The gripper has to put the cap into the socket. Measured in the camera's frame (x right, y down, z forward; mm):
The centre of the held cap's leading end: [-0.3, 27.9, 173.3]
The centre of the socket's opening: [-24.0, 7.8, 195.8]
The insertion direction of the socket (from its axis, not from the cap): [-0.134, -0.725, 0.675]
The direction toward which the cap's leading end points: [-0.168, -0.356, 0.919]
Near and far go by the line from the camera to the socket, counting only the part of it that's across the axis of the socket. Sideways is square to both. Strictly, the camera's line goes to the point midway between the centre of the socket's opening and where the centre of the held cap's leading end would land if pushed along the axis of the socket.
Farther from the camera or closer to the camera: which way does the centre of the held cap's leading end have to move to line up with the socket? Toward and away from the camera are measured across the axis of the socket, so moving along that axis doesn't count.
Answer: farther
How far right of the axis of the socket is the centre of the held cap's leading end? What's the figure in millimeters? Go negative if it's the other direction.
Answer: 19.5
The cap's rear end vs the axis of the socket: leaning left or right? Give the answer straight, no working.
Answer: right
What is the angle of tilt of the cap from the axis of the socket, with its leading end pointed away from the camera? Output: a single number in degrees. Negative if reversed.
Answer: 25
